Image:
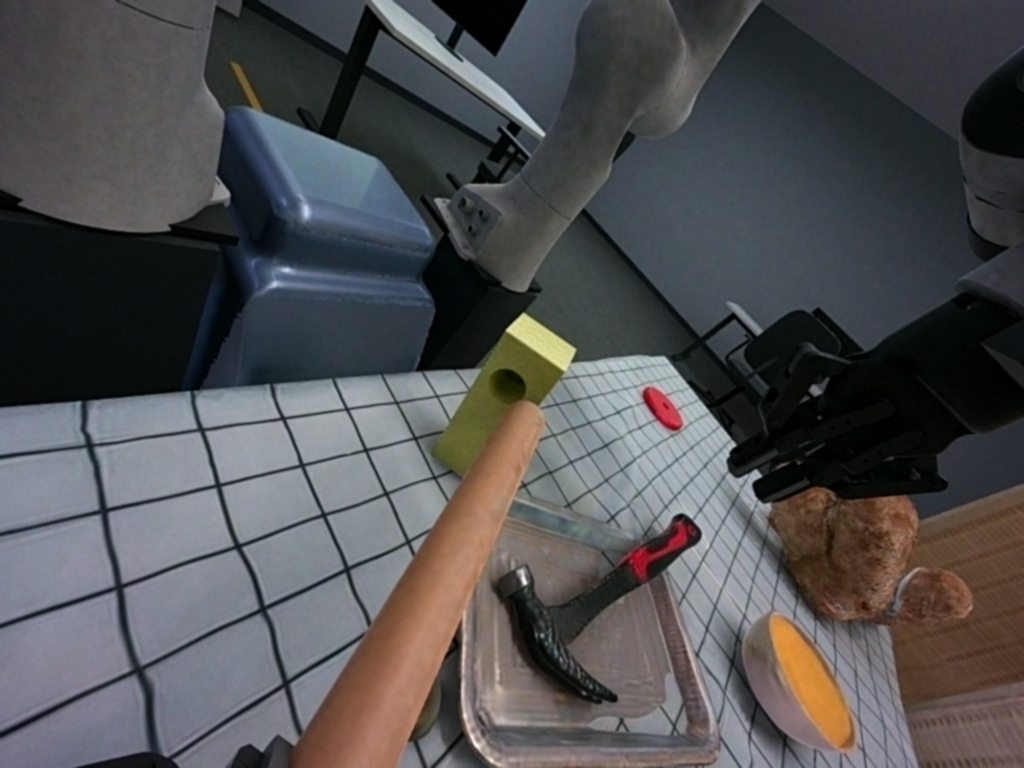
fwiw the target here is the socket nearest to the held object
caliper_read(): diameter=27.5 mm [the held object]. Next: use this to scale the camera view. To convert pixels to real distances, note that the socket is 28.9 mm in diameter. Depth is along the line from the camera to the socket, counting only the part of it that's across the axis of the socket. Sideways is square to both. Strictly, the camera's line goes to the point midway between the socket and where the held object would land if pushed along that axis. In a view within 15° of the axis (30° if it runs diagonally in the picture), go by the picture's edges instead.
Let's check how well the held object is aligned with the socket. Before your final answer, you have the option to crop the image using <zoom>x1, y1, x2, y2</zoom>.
<zoom>420, 310, 640, 530</zoom>
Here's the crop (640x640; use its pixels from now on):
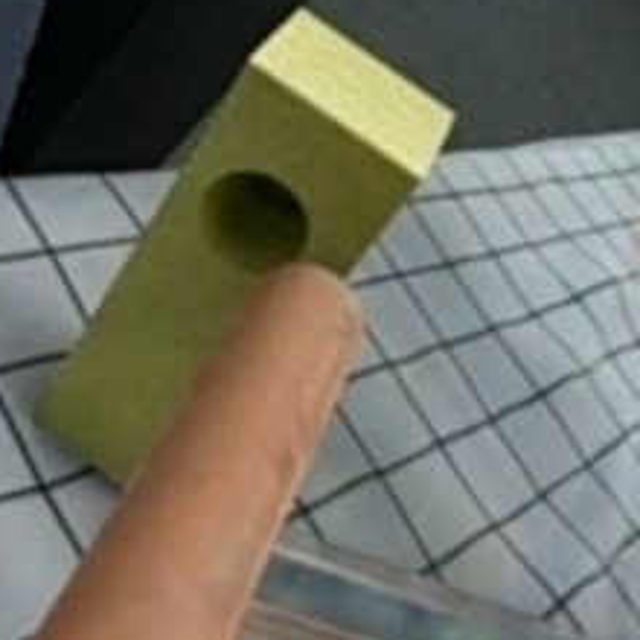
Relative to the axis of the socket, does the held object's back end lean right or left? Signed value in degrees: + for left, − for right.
-1
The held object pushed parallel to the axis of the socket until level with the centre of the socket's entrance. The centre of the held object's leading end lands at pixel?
(337, 258)
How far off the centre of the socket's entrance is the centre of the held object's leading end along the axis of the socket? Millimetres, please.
27.3 mm
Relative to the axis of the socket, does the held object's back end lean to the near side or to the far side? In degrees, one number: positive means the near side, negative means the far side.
-1
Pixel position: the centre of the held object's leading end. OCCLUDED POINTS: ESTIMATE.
(306, 314)
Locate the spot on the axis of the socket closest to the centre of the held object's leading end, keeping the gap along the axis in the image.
(214, 275)
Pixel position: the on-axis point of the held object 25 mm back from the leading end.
(273, 376)
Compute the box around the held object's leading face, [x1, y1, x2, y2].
[249, 261, 365, 365]
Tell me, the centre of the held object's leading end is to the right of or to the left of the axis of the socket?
Right
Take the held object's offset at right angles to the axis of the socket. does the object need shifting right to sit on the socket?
no
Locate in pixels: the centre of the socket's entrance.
(252, 224)
